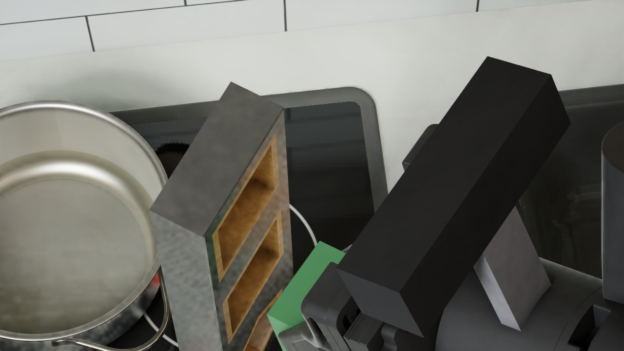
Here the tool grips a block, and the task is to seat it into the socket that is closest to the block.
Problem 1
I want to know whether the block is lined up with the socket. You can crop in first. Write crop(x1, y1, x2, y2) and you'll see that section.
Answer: crop(90, 91, 350, 351)
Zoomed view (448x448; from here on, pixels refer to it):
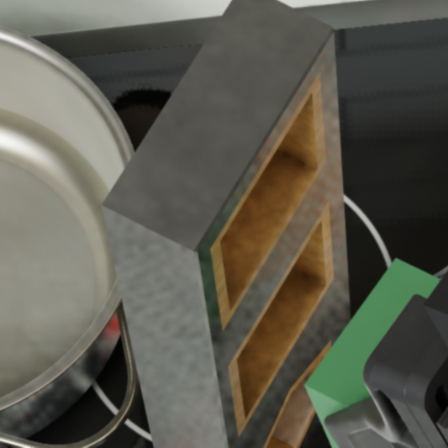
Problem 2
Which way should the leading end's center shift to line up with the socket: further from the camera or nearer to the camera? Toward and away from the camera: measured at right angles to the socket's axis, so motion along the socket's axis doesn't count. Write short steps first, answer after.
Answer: Leading end at (366, 361), socket at (282, 320)
Gap along the axis ≈ 22.9 mm
Pushed straight in, it lands at (281, 317)
Its miss has a component of 3.2 px nearer to the camera
Scale that way ≈ 0.93 px/mm
Offset = 3.2 / 0.93 = 3.4 mm
Answer: further
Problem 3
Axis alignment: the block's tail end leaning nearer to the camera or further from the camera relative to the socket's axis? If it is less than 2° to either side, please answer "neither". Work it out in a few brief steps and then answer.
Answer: If it were straight, the block would be seen about 79° from end-on
It's seen about 65° from end-on
Its tail end leans 79 - 65 = 14° nearer to the camera, so its leading end points further from the camera
Answer: nearer
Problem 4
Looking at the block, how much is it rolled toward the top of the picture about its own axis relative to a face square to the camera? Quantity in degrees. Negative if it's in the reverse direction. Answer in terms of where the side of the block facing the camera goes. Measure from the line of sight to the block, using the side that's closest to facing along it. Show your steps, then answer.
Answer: Across its leading end, its midline runs from (321, 424) to (411, 298)
Square to the camera, that would run from (330, 434) to (402, 288)
So it's rolled about 21° toward the top of the picture
Answer: 21
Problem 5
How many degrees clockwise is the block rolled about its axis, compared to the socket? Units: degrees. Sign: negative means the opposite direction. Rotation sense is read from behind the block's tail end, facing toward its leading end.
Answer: 2
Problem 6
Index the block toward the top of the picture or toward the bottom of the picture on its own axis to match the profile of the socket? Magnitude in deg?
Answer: down, 2°
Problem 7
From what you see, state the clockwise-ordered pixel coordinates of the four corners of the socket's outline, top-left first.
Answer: (321, 219), (326, 284), (245, 419), (236, 359)
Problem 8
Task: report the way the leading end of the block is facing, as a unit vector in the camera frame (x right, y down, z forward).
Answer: [-0.81, -0.37, 0.45]
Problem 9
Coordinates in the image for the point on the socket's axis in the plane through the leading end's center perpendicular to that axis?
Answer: (368, 364)
